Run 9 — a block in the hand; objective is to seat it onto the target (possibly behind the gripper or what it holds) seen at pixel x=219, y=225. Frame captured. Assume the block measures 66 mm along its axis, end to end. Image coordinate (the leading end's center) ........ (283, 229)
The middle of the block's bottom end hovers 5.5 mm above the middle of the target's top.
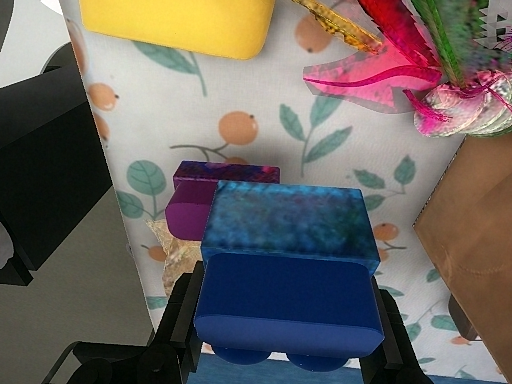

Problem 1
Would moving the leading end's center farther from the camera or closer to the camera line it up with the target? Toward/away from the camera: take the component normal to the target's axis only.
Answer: farther
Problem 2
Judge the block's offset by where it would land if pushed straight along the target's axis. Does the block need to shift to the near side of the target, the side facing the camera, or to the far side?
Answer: far
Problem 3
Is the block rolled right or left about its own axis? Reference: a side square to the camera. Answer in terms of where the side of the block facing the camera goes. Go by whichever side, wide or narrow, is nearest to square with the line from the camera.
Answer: right
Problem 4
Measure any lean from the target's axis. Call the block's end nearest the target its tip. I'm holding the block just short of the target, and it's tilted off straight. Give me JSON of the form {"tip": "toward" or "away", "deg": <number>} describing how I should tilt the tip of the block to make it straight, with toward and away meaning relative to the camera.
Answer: {"tip": "away", "deg": 8.1}
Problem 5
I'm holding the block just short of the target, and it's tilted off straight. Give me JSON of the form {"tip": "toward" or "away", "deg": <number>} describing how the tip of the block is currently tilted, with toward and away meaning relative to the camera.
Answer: {"tip": "toward", "deg": 8.1}
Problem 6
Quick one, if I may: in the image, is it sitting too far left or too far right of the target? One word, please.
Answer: right
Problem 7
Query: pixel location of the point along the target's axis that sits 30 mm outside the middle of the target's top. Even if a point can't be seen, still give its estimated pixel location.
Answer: (207, 270)
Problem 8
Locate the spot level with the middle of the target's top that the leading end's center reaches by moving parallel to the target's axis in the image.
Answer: (283, 222)
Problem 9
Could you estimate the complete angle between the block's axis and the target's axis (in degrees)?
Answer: 8.2°
